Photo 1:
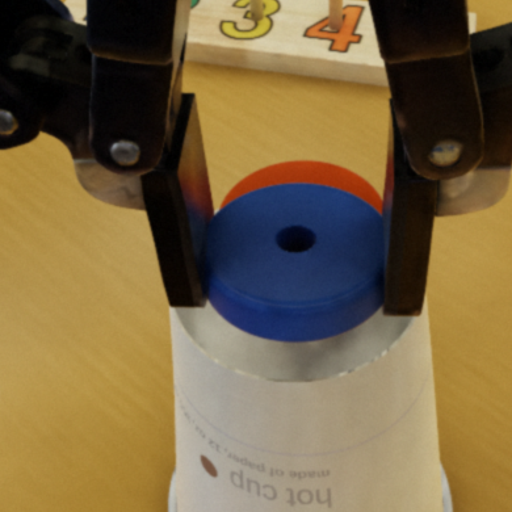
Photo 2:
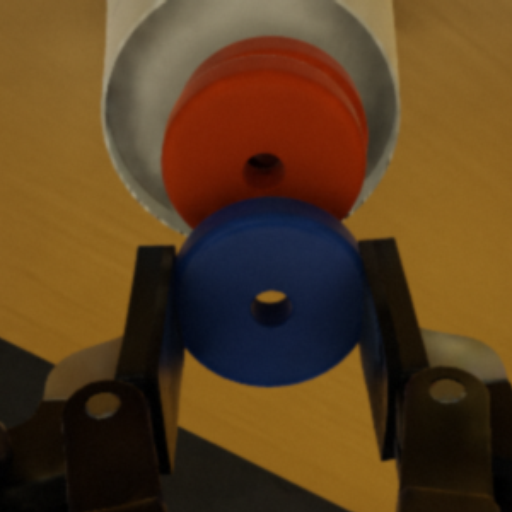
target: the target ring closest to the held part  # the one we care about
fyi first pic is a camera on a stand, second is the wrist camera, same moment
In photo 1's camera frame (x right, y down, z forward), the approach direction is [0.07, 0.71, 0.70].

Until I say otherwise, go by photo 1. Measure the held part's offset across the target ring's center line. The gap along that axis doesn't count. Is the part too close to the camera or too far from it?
Too close
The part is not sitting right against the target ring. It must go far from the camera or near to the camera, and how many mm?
Far from the camera, by 21 mm.
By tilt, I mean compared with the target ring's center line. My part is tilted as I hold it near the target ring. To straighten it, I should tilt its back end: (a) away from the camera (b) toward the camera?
b
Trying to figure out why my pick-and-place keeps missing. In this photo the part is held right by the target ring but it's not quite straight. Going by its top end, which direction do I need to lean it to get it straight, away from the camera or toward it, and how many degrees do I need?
Toward the camera, 5.9°
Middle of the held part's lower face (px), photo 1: [297, 276]
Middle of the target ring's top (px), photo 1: [301, 214]
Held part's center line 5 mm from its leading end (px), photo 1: [296, 257]
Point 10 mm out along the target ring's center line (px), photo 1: [299, 180]
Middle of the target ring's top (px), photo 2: [264, 173]
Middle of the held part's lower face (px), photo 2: [270, 282]
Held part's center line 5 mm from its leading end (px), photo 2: [270, 295]
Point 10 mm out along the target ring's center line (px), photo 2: [265, 201]
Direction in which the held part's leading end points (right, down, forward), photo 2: [-0.03, -0.53, 0.85]
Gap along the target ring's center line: 4 mm
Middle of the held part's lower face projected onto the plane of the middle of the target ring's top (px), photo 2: [269, 269]
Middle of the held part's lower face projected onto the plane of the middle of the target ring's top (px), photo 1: [297, 289]
